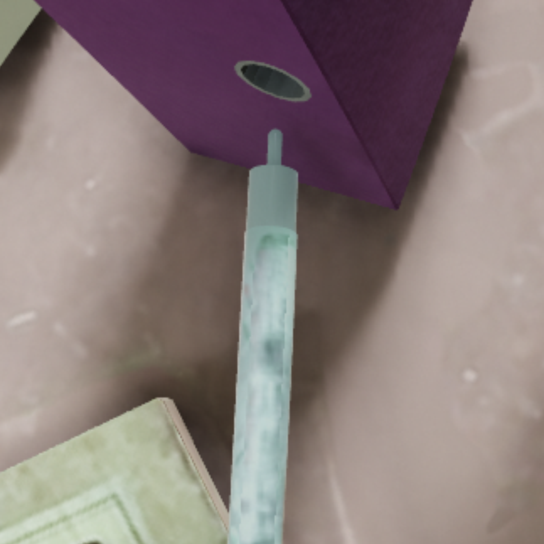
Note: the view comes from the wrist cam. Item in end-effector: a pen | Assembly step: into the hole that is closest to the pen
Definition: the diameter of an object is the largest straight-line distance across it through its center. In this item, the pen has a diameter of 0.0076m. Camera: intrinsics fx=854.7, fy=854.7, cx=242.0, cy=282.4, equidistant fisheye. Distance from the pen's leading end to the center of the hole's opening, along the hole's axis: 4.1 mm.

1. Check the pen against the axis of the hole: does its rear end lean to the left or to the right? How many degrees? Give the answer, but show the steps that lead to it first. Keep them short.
Leading end at [275, 129]
50 mm back along its center line: [259, 466]
If it were straight, that would be at [148, 440]
The difference has a component of 109.0 px to the right
At about 7.06 px/mm, that's 109.0 / 7.06 = 15.4 mm
Its rear end leans asin(15.4 / 50) = 18° that way, so its leading end points to the left
=> Right, 18 degrees
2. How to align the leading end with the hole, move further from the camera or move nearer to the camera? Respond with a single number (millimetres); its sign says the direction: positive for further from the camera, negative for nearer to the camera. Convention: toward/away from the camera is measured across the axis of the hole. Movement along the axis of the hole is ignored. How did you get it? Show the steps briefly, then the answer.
Leading end at [275, 129], hole at [272, 81]
Gap along the axis ≈ 4.1 mm
Pushed straight in, it lands at [285, 106]
Its miss has a component of 17.6 px further from the camera
Scale that way ≈ 2.24 px/mm
Offset = 17.6 / 2.24 = 7.9 mm
=> -7.9
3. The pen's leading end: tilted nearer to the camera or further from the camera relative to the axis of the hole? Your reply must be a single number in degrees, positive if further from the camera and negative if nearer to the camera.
8
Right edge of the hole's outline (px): [304, 95]
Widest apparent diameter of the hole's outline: 69 px
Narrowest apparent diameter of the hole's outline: 23 px
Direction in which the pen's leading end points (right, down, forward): [0.05, -0.97, 0.23]
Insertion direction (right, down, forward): [0.37, -0.92, 0.12]
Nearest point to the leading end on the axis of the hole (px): [262, 106]
